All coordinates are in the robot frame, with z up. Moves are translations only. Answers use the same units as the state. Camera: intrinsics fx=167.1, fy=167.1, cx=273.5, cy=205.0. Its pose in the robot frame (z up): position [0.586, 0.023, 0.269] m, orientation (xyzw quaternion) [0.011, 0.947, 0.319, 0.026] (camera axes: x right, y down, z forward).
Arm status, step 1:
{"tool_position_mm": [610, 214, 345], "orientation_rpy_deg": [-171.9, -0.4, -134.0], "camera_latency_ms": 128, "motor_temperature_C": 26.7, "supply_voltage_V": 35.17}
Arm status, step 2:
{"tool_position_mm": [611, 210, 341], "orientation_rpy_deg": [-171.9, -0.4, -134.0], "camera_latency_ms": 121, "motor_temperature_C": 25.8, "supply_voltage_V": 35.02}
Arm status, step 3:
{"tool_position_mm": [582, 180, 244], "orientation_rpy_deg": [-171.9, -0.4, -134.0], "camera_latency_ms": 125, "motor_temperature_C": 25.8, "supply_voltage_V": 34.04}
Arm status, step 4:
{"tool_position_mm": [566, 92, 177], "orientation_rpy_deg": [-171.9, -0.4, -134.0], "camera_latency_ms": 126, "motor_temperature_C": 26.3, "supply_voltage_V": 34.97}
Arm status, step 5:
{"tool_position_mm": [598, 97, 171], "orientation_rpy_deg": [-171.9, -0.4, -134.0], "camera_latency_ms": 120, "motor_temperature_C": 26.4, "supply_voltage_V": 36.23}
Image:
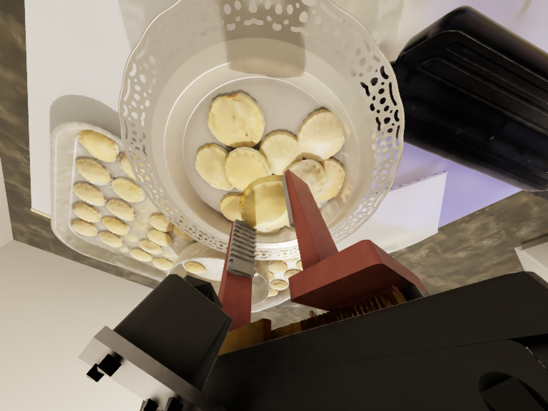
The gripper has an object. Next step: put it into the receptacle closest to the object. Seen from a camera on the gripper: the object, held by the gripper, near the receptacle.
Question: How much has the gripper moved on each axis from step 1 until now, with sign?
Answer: [-12, -117, -174]
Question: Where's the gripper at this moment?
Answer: [598, 97, 171]
